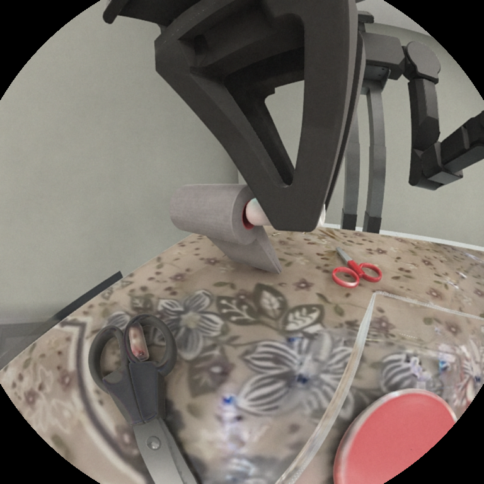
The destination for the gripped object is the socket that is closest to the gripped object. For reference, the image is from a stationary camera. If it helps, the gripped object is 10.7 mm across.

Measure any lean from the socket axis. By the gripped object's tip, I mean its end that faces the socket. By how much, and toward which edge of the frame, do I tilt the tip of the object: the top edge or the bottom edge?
7° toward the top edge

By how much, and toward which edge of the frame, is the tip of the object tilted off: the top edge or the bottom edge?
7° toward the bottom edge

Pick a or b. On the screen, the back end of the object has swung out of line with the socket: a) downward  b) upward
b

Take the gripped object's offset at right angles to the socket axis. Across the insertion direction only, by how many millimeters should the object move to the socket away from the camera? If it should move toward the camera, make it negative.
+2.7 mm

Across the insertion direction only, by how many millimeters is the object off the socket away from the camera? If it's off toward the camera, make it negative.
-2.7 mm

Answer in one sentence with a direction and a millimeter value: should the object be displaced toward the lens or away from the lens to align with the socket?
It should be displaced 2.7 mm away from the lens.

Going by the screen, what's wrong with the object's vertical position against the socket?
It's high

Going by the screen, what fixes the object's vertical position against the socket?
Bring it lower

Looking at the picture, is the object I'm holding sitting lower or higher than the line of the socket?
higher
